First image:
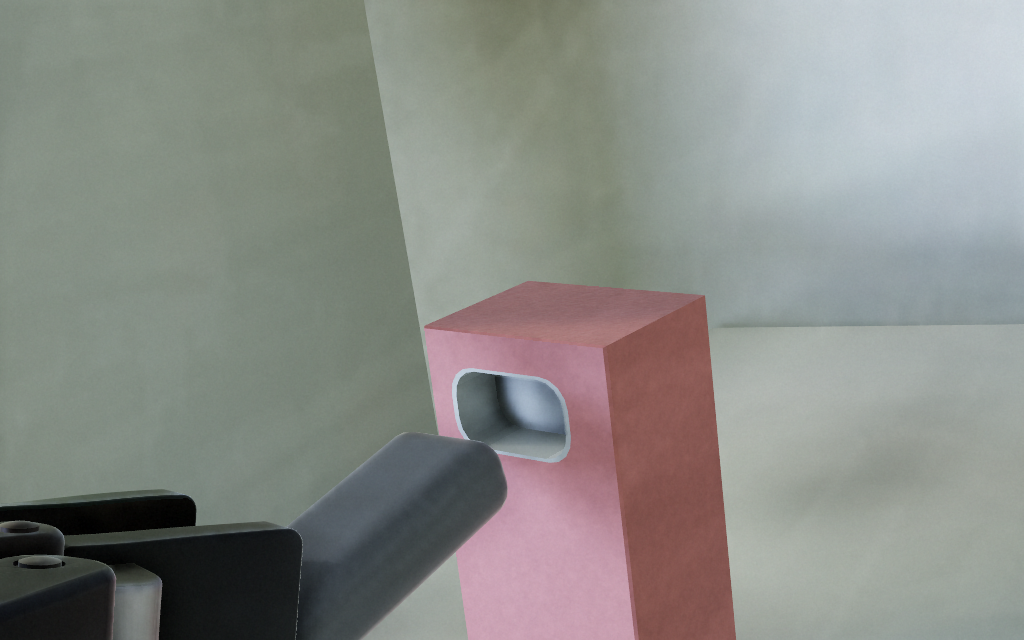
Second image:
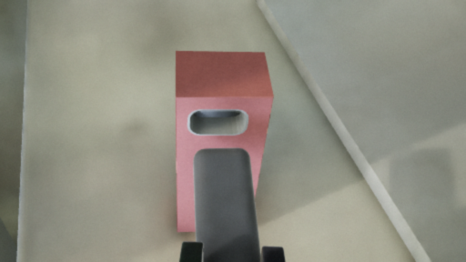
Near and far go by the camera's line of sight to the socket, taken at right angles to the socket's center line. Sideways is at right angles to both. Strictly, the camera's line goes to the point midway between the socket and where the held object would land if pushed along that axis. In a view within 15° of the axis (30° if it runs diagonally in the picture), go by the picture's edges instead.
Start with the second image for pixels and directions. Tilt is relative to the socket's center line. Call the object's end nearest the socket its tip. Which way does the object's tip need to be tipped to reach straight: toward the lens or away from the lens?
Away from the lens, by 11°.
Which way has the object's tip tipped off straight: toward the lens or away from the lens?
Toward the lens, by 11°.
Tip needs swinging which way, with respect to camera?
Away from the camera.
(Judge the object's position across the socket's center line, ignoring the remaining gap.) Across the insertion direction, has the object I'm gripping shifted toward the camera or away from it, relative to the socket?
It has shifted away from the camera.
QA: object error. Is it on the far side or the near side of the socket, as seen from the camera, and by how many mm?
Far side, 3.1 mm
